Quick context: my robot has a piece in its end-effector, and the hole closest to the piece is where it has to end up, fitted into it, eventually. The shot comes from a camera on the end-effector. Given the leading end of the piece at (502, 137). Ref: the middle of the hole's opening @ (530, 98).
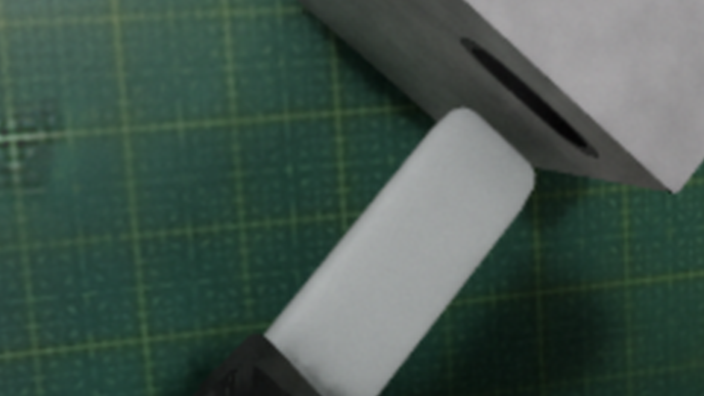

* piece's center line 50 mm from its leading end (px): (336, 346)
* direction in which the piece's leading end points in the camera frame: [0.63, -0.77, 0.12]
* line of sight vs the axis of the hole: 74 deg

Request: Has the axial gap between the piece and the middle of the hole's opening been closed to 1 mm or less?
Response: no
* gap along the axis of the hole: 4.8 mm
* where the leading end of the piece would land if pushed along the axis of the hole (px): (517, 117)

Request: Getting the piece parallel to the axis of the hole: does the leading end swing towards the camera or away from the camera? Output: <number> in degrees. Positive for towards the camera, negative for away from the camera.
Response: 4

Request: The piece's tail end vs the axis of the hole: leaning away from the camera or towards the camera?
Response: towards

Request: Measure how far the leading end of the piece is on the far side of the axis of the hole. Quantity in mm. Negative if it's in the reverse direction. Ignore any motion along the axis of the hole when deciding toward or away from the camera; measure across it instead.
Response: 15.2

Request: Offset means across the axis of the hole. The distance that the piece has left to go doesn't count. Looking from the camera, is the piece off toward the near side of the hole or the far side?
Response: Far side
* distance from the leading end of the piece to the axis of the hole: 15.2 mm
